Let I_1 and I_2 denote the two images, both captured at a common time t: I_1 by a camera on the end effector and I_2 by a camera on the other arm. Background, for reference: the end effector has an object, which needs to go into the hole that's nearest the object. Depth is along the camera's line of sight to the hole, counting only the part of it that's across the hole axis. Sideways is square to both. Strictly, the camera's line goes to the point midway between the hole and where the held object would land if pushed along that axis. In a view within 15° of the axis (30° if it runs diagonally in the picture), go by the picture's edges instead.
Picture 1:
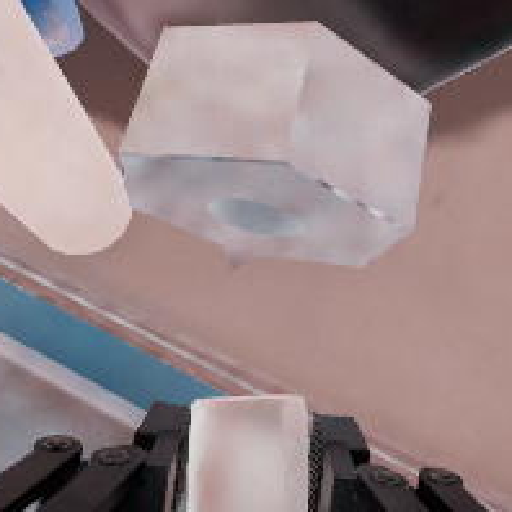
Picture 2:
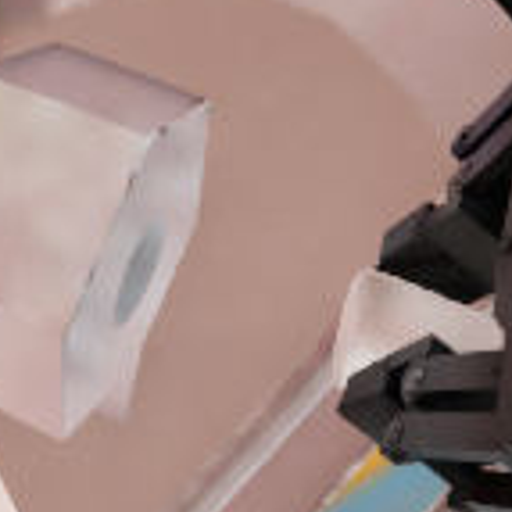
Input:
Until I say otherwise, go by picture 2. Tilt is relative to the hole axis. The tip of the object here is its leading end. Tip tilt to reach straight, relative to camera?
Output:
11° away from the camera.

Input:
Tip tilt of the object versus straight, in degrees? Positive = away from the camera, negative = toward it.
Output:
-11°
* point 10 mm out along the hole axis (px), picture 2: (187, 294)
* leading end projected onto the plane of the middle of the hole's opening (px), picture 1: (288, 218)
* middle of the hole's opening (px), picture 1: (256, 218)
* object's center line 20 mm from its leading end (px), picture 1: (248, 506)
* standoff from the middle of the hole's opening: 40.3 mm
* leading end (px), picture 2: (348, 326)
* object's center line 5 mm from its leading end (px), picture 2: (372, 335)
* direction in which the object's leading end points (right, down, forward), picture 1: [-0.03, -0.94, 0.33]
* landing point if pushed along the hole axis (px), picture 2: (157, 226)
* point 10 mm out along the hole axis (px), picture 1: (247, 257)

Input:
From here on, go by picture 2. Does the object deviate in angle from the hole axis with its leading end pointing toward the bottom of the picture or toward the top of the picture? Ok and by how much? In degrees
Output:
down, 10°

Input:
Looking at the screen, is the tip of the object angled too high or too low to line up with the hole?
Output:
Too low
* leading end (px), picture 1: (247, 398)
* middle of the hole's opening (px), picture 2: (140, 271)

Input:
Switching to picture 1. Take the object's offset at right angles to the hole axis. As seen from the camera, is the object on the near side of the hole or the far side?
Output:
near
